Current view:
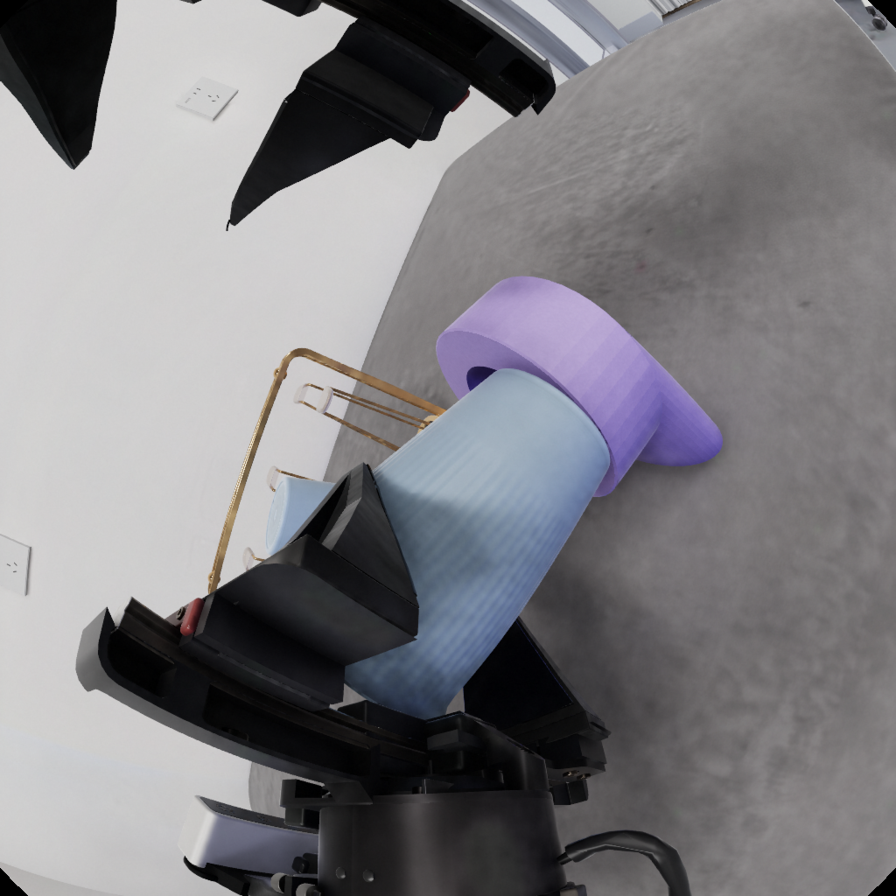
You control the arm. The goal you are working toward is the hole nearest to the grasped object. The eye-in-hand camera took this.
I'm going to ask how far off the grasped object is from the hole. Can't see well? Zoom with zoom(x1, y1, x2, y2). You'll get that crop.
zoom(240, 210, 710, 680)
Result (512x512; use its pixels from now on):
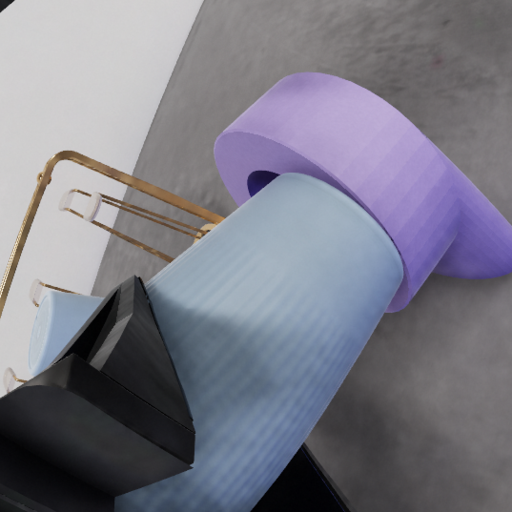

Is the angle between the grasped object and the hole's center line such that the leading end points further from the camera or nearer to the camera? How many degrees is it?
1 degree nearer

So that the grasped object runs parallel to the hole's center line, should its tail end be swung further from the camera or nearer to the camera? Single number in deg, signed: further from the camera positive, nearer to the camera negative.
-1

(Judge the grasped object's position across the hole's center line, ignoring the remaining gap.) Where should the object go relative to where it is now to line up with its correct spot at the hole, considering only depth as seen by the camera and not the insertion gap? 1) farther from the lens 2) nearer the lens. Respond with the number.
1

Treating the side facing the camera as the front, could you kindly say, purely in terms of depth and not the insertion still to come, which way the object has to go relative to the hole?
Toward the back

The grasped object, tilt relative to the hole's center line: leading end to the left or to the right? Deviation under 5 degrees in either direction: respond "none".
none

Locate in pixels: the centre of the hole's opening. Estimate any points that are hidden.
(305, 229)

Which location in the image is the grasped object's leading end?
(338, 231)

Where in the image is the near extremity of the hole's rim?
(324, 203)

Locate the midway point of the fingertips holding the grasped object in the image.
(204, 351)

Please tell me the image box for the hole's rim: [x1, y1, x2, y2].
[247, 170, 368, 282]

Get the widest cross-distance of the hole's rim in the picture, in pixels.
155

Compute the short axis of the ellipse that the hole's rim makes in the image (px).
55

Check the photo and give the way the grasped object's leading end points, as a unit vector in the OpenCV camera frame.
[0.67, -0.73, 0.17]

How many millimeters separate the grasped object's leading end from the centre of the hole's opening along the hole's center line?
1.3 mm

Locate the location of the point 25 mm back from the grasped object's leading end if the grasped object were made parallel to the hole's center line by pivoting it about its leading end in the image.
(293, 282)

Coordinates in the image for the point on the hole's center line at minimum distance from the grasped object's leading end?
(303, 231)

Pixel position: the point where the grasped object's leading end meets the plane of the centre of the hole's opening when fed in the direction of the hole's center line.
(340, 228)
